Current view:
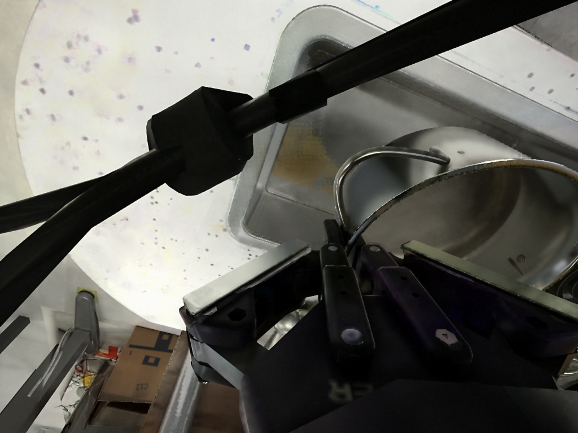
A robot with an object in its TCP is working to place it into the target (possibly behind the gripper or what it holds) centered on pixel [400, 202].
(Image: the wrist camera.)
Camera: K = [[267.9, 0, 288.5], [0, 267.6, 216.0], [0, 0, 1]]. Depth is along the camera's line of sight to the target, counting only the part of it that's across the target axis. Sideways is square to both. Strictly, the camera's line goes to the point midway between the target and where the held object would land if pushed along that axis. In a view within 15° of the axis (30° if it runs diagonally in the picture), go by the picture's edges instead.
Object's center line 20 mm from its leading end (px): (425, 220)
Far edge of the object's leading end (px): (437, 243)
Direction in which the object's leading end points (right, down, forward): [-0.01, -0.62, 0.78]
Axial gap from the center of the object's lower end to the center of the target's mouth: 17.1 mm
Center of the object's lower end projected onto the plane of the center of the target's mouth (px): (407, 191)
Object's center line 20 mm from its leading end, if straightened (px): (424, 218)
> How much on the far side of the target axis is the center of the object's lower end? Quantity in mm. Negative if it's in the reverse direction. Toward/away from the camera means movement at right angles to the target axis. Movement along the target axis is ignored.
-7.1
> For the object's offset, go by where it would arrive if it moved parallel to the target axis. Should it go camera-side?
No.
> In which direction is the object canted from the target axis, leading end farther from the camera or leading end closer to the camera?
Closer
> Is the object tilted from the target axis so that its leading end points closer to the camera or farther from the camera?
Closer
